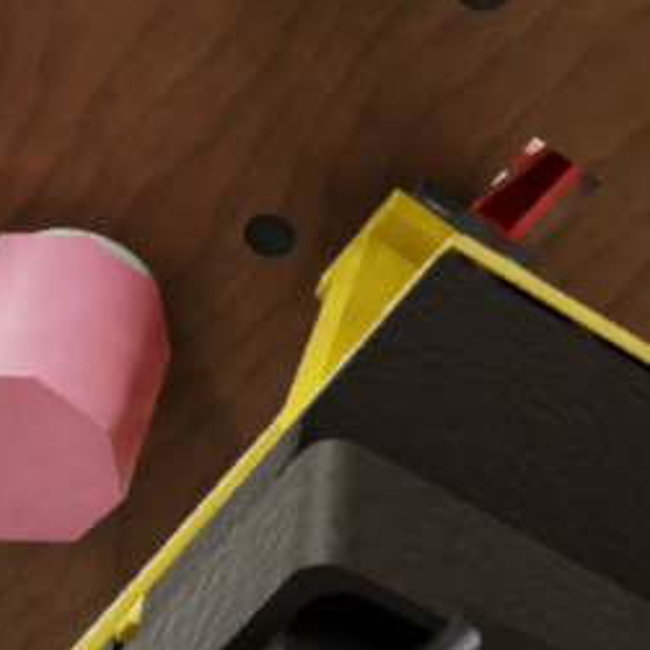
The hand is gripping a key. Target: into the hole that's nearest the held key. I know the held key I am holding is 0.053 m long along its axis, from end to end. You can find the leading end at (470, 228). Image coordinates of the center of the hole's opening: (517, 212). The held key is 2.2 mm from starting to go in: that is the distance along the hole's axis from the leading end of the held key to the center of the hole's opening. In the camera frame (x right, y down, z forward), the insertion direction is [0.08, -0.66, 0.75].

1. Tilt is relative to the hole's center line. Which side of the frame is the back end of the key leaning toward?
Left

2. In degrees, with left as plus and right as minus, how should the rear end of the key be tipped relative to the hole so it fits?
-5°

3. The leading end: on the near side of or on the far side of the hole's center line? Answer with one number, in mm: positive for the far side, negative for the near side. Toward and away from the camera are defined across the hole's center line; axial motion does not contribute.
+1.0

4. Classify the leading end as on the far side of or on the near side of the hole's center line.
Far side

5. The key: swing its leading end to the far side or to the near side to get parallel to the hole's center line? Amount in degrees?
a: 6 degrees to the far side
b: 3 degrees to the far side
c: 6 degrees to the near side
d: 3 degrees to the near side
c

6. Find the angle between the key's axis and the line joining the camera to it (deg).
31

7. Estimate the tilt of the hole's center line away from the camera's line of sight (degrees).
35

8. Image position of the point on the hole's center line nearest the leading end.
(516, 224)

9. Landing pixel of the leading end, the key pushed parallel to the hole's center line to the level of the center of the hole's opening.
(471, 217)

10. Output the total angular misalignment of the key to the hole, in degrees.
8
